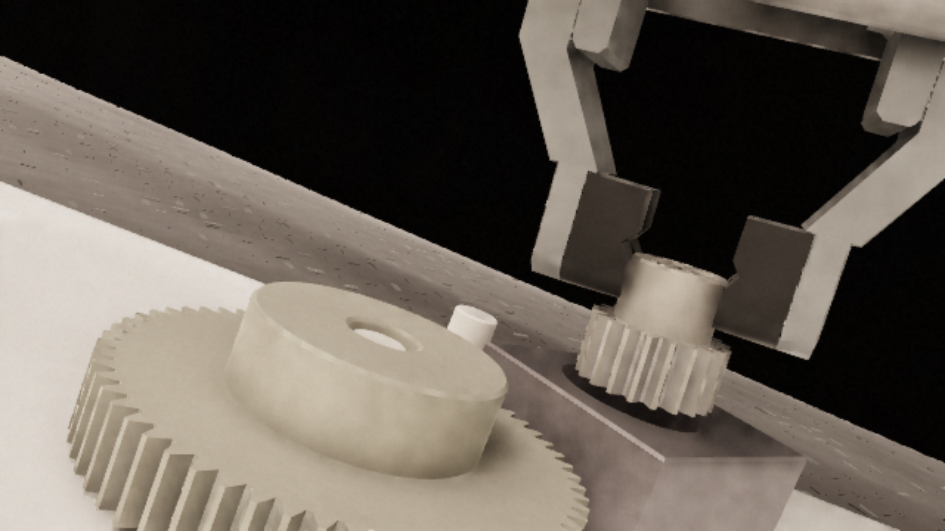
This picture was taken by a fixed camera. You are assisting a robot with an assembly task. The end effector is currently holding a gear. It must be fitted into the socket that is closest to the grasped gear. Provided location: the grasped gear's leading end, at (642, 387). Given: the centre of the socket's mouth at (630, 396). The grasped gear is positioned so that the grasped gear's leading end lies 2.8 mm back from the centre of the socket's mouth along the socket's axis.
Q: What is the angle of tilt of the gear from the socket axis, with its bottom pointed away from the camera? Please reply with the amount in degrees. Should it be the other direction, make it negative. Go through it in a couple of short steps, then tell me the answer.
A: If it were straight, the gear would be seen about 78° from end-on
It's seen about 76° from end-on
Its rear end leans 78 - 76 = 2° toward the camera, so its bottom points away from the camera
=> +2
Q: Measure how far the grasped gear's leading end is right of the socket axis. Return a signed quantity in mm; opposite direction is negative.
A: +1.1
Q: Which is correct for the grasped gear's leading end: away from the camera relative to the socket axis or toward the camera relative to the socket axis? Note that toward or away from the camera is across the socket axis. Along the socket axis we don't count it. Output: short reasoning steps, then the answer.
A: Bottom at (642, 387), socket at (630, 396)
Gap along the axis ≈ 2.8 mm
Pushed straight in, it lands at (635, 402)
Its miss has a component of 3.7 px toward the camera
Scale that way ≈ 1.38 px/mm
Offset = 3.7 / 1.38 = 2.7 mm
=> Toward
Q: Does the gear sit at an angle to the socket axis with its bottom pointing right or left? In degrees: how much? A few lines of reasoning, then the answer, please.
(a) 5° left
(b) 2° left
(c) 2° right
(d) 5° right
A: Bottom at (642, 387)
20 mm back along its center line: (679, 270)
If it were straight, that would be at (691, 273)
The difference has a component of 12.1 px left
At about 6.49 px/mm, that's 12.1 / 6.49 = 1.9 mm
Its rear end leans asin(1.9 / 20) = 5° that way, so its bottom points right
=> d
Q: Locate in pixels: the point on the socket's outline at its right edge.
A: (700, 427)
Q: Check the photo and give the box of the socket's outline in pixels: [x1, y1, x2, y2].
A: [562, 363, 700, 432]
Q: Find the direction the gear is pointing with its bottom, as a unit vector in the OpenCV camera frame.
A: [-0.26, 0.95, 0.16]
